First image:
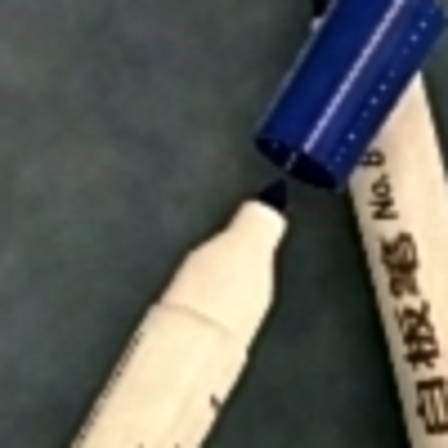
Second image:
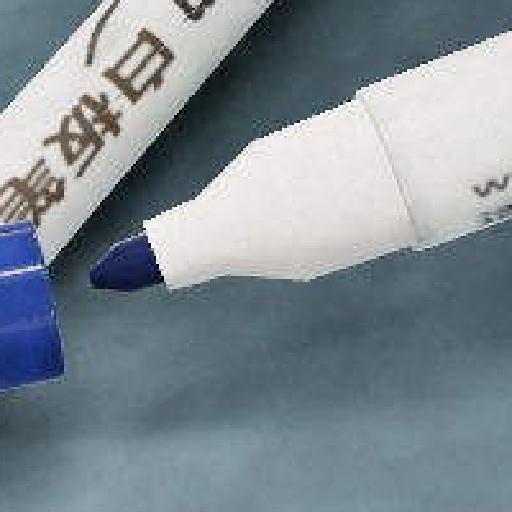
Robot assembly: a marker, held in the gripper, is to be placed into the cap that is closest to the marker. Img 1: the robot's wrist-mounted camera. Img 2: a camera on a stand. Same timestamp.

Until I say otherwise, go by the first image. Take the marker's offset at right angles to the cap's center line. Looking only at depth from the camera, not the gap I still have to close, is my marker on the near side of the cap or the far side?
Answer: It's on the near side.
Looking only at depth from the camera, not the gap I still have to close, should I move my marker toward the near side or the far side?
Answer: Toward the far side.
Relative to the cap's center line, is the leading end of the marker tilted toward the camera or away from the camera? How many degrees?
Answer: away, 12°
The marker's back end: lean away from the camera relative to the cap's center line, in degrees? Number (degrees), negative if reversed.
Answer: -12
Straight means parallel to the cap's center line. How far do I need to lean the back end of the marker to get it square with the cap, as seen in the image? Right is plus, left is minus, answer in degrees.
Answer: -2°
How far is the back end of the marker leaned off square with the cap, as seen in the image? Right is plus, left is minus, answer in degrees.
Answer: 2°
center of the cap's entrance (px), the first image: [296, 163]
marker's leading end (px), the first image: [282, 183]
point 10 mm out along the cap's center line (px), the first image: [261, 221]
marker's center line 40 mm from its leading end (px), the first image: [151, 418]
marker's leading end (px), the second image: [91, 280]
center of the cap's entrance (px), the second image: [47, 298]
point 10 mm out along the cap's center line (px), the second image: [159, 274]
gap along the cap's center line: 4 mm
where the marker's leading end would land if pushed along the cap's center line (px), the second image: [47, 290]
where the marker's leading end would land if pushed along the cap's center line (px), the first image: [296, 160]
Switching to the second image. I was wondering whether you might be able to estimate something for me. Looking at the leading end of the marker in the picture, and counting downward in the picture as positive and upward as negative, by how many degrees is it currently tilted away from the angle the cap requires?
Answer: +8°
